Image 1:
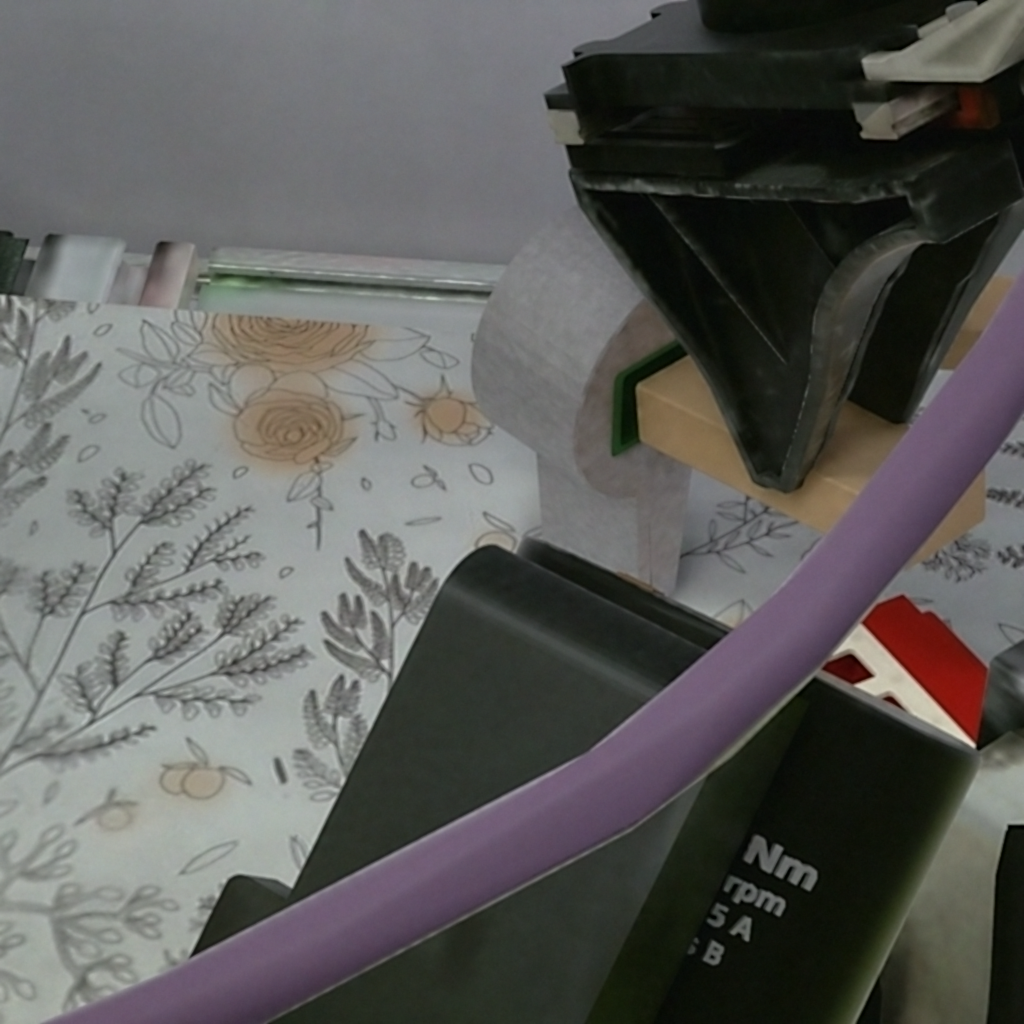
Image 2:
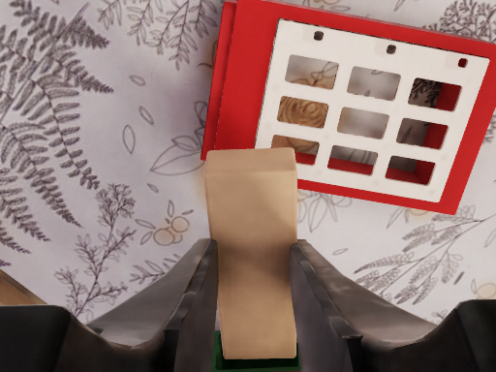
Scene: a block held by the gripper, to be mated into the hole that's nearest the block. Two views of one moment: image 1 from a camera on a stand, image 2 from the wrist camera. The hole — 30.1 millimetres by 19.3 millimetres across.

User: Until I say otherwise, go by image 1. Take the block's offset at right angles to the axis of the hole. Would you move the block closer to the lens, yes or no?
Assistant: No

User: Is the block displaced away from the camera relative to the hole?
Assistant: No

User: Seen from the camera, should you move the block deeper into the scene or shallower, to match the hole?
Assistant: Deeper

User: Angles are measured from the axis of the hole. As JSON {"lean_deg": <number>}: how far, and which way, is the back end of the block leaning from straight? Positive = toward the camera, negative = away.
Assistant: {"lean_deg": 8}

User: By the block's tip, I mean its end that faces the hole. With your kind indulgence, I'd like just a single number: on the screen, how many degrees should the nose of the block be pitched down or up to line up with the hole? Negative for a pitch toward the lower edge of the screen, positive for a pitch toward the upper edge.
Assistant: +6°
